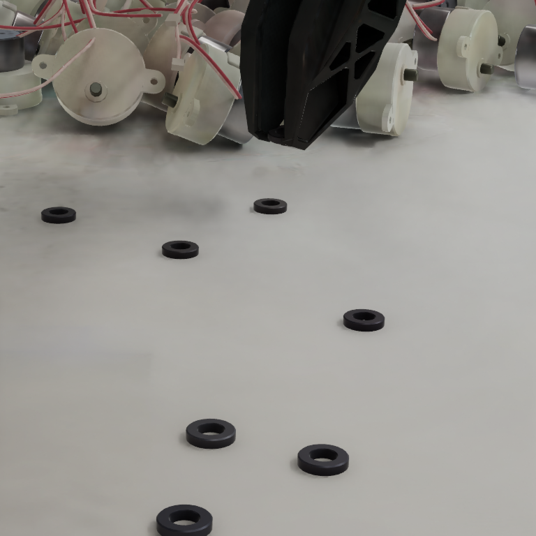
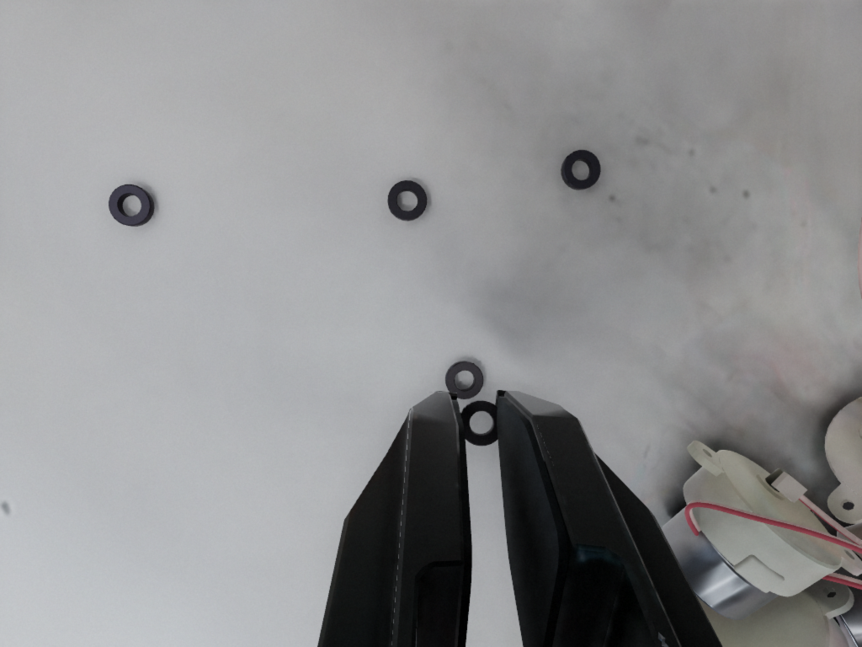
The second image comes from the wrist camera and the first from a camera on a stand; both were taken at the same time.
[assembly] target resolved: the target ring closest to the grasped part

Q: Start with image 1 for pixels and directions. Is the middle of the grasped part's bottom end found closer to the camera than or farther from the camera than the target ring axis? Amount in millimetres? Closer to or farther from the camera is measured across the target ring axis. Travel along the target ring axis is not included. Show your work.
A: Image 1: leading end at (284, 138), target ring at (270, 202)
Image 2: leading end at (480, 421), target ring at (464, 380)
Let g be the gap along the axis, d the offset away from image 1's camera, and s the offset to the right in image 1
s ≈ 3.5 mm
In image 1 it looks 18.1 mm out along the axis: 0.96 g + 0.29 d = 18.1
In image 2 it looks 9.0 mm out along the axis: 0.23 g + 0.96 d + 0.17 s = 9.0
Solving: g = 17.5 mm, d = 4.6 mm
Final answer: Farther, 4.6 mm
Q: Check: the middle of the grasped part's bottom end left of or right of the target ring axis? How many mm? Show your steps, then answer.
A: Leading end at (284, 138), target ring at (270, 202)
Gap along the axis ≈ 17.6 mm
Pushed straight on, it lands at (282, 198)
Its miss has a component of 12.3 px right
Scale that way ≈ 3.55 px/mm
Offset = 12.3 / 3.55 = 3.5 mm
Final answer: Right, 3.5 mm
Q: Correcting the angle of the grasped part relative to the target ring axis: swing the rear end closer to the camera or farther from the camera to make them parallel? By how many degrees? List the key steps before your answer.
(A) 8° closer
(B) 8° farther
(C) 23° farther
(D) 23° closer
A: If it were straight, the grasped part would be seen about 75° from end-on
It's seen about 67° from end-on
Its rear end leans 75 - 67 = 8° closer to the camera, so its leading end points farther from the camera
Final answer: B
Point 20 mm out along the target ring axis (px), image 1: (272, 133)
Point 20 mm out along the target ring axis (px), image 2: (478, 398)
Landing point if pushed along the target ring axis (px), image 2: (468, 403)
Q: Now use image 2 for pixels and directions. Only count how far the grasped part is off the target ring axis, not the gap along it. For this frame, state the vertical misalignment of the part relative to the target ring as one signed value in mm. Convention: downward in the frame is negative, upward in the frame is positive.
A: -5.6 mm
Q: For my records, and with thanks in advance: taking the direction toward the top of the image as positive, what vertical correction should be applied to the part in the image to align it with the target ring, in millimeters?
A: +5.6 mm
